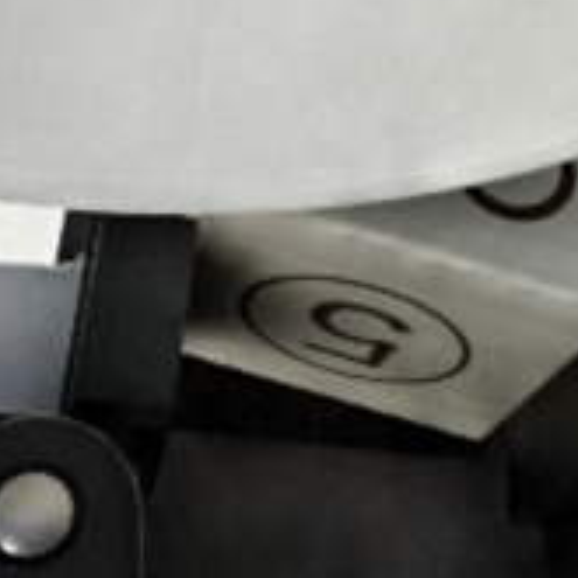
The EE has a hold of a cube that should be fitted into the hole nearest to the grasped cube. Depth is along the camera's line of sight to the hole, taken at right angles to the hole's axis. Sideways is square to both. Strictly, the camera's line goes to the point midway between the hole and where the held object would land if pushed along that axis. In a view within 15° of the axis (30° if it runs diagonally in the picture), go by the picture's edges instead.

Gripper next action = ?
Turn the cube 10° counterclockwise, as seen from its rear end. Then slide it straight in.
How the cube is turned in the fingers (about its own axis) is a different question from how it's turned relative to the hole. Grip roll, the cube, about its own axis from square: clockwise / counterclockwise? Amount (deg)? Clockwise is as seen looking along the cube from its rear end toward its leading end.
Clockwise, 10°
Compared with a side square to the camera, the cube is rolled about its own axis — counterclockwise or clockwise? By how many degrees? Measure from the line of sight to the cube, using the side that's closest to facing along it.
Counterclockwise, 12°
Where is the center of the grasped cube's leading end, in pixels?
(354, 242)
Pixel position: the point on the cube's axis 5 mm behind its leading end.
(366, 219)
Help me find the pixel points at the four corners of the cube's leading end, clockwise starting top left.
(243, 67), (528, 157), (482, 444), (147, 344)
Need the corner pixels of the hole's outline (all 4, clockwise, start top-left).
(197, 133), (482, 174), (486, 462), (157, 428)
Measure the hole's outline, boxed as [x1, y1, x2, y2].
[157, 133, 486, 462]
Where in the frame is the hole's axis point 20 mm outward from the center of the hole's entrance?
(379, 202)
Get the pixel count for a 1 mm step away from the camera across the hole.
9.0
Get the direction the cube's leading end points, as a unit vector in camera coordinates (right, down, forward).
[-0.21, 0.51, 0.83]
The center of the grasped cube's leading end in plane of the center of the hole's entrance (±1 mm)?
No
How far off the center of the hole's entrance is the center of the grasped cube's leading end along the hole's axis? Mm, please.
10.9 mm
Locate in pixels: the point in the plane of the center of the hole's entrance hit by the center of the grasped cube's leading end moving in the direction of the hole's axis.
(332, 286)
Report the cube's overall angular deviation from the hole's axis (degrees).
0°
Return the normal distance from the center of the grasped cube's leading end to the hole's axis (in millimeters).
0.4 mm
